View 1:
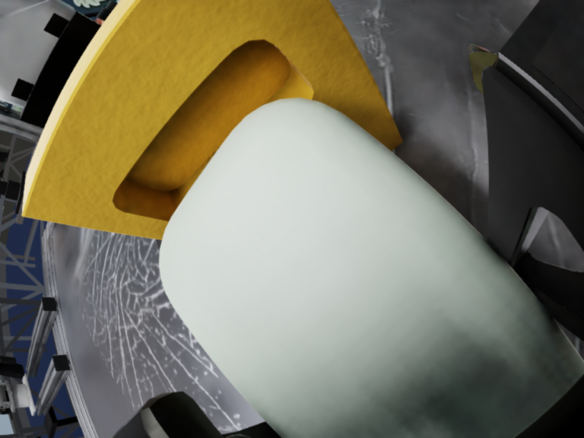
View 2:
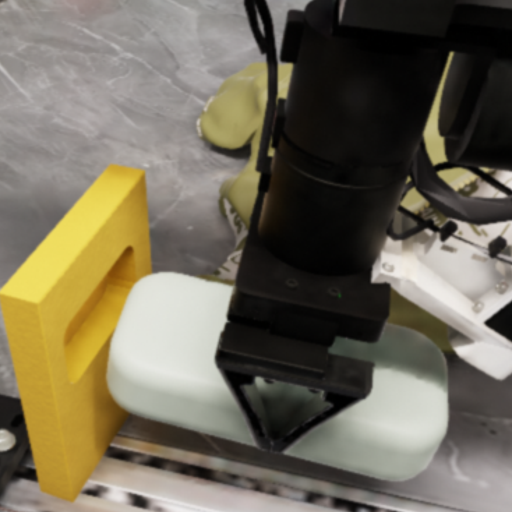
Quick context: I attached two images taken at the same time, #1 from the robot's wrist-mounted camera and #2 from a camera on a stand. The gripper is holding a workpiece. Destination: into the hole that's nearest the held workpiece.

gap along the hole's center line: 10 mm
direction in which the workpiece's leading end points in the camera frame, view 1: [-0.66, -0.68, 0.31]
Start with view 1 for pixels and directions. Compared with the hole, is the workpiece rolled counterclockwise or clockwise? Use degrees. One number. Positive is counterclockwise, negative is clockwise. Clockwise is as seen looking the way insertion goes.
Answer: -1
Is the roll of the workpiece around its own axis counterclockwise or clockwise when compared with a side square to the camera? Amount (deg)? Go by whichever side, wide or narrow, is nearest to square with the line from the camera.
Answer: counterclockwise, 19°
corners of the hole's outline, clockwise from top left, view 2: x=132, y=238, x=137, y=295, x=70, y=391, x=61, y=333
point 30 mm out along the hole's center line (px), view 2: x=153, y=326
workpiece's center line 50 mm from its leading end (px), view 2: x=207, y=354
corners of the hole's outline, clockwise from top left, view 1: x=257, y=27, x=321, y=96, x=183, y=224, x=104, y=208
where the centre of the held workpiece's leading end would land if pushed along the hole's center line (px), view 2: x=101, y=327
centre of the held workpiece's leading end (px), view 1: x=225, y=179
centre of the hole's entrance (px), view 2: x=102, y=312
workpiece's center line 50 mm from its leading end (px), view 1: x=320, y=282
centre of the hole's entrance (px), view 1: x=207, y=148
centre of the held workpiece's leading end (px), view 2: x=117, y=331
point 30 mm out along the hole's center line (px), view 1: x=236, y=213
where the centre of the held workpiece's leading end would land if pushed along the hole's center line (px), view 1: x=217, y=160
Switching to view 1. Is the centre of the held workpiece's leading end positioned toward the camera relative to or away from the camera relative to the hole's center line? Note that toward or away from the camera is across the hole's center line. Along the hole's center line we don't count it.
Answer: away
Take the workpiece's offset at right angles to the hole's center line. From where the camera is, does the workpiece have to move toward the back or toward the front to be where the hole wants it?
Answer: front
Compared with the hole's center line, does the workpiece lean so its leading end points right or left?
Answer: left
